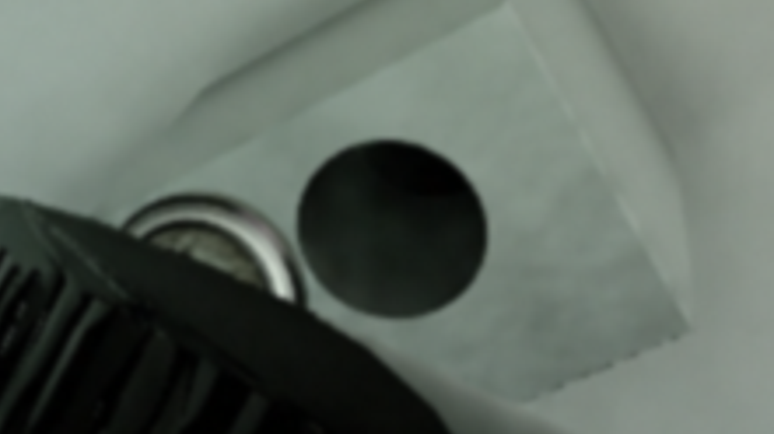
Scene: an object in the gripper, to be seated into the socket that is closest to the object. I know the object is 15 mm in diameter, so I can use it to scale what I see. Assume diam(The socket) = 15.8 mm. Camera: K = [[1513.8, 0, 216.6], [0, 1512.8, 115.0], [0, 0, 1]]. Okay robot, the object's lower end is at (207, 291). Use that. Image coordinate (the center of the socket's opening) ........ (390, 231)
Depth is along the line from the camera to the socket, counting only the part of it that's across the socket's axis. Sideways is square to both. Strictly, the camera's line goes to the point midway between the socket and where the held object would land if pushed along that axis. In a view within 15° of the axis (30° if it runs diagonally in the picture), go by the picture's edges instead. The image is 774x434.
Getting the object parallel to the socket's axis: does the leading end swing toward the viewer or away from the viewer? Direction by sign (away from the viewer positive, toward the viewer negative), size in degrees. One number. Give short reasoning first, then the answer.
Leading end at (207, 291)
10 mm back along its center line: (157, 339)
If it were straight, that would be at (169, 353)
The difference has a component of 6.4 px toward the viewer
At about 13.48 px/mm, that's 6.4 / 13.48 = 0.5 mm
Its back end leans asin(0.5 / 10) = 3° that way, so its leading end points away from the viewer
Answer: -3

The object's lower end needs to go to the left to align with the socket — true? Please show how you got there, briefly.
Leading end at (207, 291), socket at (390, 231)
Gap along the axis ≈ 20.7 mm
Pushed straight in, it lands at (268, 192)
Its miss has a component of 127.1 px to the left
Scale that way ≈ 12.09 px/mm
Offset = 127.1 / 12.09 = 10.5 mm
Answer: no
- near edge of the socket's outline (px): (431, 150)
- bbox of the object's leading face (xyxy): [109, 188, 309, 391]
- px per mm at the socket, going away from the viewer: 11.2
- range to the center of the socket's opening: 12.6 cm
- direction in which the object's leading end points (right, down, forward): [0.32, -0.20, 0.93]
